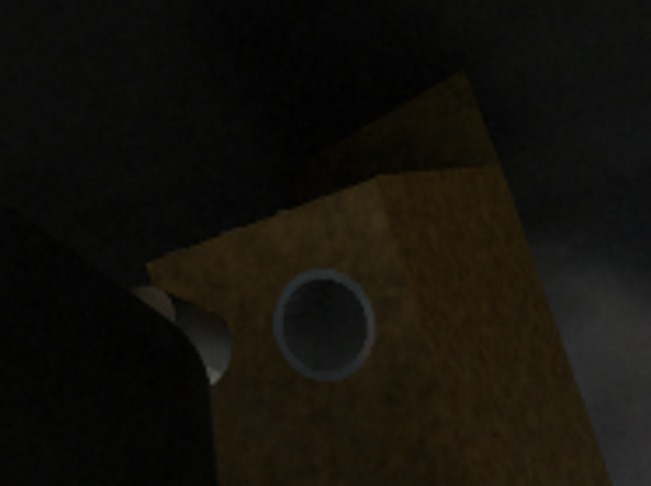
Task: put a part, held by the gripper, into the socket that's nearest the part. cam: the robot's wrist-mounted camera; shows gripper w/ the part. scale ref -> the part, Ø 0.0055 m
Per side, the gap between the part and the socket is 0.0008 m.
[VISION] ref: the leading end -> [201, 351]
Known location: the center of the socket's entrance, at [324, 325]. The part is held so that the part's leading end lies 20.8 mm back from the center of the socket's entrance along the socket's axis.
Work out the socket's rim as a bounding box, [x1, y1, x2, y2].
[282, 278, 366, 371]
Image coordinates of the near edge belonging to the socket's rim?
[365, 314]
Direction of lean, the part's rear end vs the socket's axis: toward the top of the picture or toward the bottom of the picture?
Up
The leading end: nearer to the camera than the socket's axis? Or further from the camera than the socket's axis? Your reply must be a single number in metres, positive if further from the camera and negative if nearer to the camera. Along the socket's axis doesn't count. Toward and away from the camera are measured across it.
0.000
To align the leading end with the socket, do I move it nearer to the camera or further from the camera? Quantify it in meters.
0.000 m
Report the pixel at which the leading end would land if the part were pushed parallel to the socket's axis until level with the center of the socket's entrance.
[327, 321]
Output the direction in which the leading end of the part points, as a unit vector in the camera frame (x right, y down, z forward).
[0.54, 0.34, 0.77]
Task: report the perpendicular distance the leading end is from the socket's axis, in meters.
0.000
